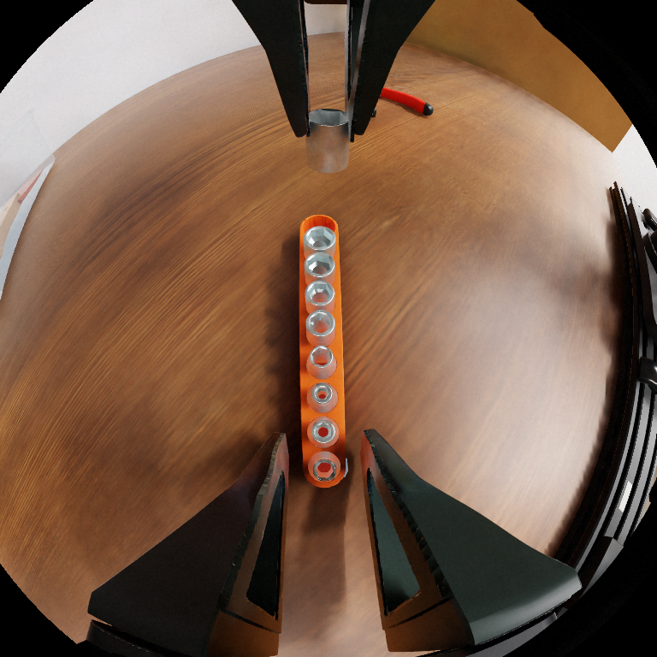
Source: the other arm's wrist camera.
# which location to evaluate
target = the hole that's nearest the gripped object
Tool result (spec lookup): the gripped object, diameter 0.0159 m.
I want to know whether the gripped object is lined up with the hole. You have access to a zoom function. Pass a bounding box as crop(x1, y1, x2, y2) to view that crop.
crop(250, 100, 450, 300)
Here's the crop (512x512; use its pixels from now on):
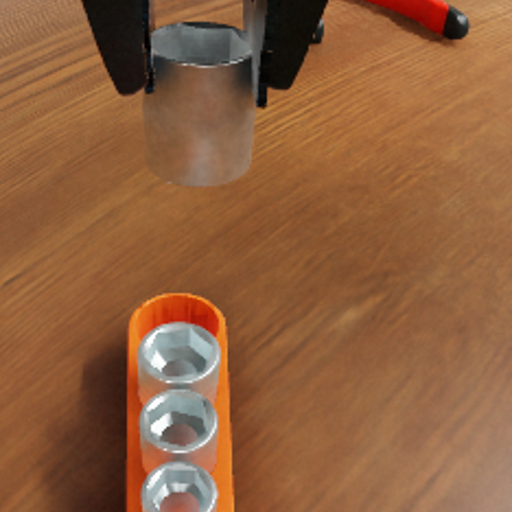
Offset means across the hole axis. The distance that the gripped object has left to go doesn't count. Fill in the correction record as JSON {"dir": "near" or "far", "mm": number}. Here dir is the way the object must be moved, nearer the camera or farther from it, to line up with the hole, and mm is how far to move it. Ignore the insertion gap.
{"dir": "far", "mm": 2}
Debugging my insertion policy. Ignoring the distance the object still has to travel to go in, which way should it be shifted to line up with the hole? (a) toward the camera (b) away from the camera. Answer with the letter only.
b
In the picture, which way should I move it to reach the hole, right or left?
left
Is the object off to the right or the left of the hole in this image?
The right
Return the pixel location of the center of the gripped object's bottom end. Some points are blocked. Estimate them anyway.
(197, 160)
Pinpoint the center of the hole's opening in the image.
(176, 323)
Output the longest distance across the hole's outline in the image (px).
83 px
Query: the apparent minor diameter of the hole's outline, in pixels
59 px
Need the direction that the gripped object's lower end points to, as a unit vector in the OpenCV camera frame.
[-0.03, 0.37, 0.93]
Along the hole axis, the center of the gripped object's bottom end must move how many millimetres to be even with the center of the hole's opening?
40 mm
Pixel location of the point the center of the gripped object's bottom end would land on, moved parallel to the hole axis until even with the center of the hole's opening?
(193, 332)
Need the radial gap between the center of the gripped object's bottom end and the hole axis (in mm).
4 mm
